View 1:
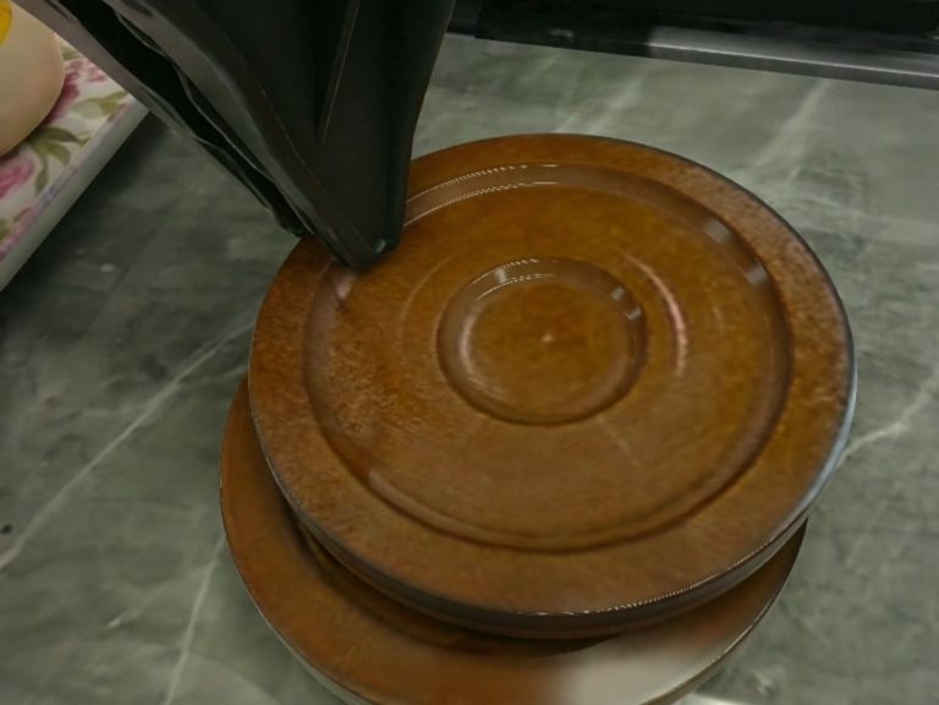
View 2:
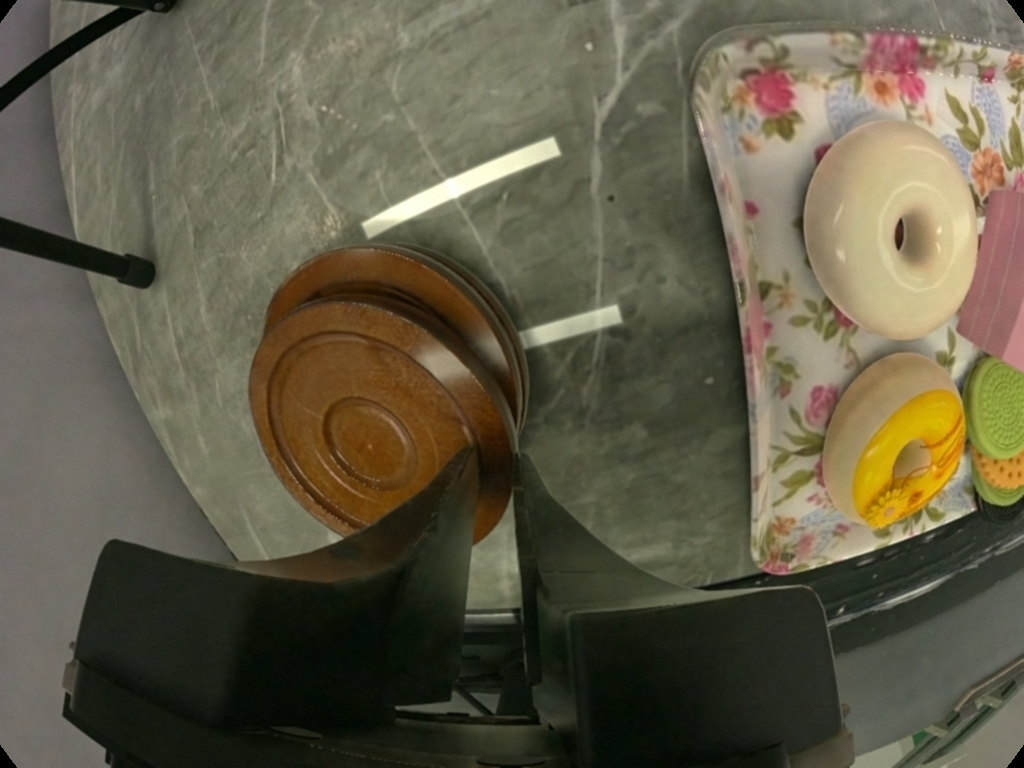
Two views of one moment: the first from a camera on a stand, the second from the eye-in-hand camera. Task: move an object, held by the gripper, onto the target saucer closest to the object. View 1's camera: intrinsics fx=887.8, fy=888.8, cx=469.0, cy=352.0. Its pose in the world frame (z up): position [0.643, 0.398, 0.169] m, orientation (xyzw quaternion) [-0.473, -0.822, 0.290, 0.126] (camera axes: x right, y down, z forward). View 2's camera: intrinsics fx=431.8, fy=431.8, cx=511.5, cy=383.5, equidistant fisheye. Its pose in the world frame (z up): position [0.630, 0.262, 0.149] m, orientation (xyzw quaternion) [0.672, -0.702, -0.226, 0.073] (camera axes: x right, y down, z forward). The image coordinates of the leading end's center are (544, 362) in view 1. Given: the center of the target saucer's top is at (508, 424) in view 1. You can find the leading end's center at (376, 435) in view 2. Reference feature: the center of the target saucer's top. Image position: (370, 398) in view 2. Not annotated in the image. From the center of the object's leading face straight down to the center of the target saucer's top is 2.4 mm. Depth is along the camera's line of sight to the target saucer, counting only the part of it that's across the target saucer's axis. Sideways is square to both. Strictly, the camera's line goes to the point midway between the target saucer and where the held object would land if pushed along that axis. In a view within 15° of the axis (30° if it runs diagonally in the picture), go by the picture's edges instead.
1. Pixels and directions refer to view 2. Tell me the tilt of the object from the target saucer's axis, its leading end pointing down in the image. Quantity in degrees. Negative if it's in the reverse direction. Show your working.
Leading end at (376, 435)
10 mm back along its center line: (364, 448)
If it were straight, that would be at (364, 448)
The difference has a component of 0.1 px down in the image
At about 2.71 px/mm, that's 0.1 / 2.71 = 0.0 mm
Its rear end leans asin(0.0 / 10) = 0° that way
Answer: 0
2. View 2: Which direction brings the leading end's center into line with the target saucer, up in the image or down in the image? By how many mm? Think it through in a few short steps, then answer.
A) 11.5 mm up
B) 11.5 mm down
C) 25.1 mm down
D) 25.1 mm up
Leading end at (376, 435), target saucer at (370, 398)
Gap along the axis ≈ 2.4 mm
Pushed straight on, it lands at (379, 431)
Its miss has a component of 30.0 px down in the image
Scale that way ≈ 2.6 px/mm
Offset = 30.0 / 2.6 = 11.5 mm
Answer: A
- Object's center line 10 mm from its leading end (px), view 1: (544, 331)
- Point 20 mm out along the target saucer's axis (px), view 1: (505, 363)
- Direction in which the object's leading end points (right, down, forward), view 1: [0.07, 0.60, 0.80]
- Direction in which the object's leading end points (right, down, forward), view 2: [0.20, -0.42, 0.89]
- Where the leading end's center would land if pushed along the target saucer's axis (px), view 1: (544, 369)
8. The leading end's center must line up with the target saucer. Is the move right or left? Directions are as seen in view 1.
Left
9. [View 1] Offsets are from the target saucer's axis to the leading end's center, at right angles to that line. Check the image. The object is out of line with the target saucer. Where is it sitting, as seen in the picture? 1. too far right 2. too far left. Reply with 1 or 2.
1
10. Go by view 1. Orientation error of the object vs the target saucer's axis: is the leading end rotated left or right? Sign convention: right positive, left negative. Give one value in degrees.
0
